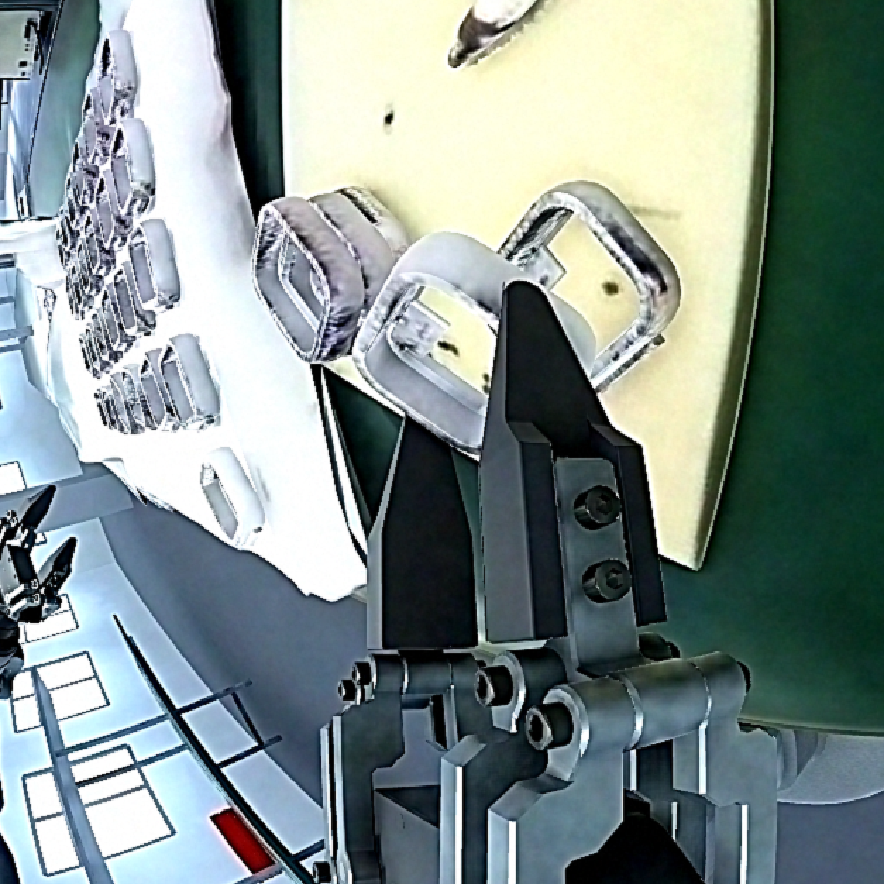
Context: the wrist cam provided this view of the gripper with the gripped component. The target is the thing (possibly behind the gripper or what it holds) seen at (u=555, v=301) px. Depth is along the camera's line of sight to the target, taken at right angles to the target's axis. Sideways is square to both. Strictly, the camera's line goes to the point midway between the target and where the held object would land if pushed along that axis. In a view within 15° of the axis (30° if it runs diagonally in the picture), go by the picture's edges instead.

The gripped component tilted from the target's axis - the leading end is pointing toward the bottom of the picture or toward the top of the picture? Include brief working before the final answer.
Leading end at [475, 338]
10 mm back along its center line: [454, 371]
If it were straight, that would be at [441, 353]
The difference has a component of 21.5 px toward the bottom of the picture
At about 4.92 px/mm, that's 21.5 / 4.92 = 4.4 mm
Its back end leans asin(4.4 / 10) = 26° that way, so its leading end points toward the top of the picture
Answer: up

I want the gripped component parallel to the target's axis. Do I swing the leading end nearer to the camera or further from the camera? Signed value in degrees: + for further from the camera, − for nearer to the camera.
-2

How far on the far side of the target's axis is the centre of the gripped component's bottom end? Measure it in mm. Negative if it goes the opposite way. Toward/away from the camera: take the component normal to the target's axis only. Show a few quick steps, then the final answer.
Leading end at [475, 338], target at [555, 301]
Gap along the axis ≈ 25.6 mm
Pushed straight on, it lands at [550, 306]
Its miss has a component of 6.6 px further from the camera
Scale that way ≈ 3.15 px/mm
Offset = 6.6 / 3.15 = 2.1 mm
Answer: 2.1

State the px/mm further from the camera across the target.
3.2

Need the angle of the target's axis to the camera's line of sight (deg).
41°
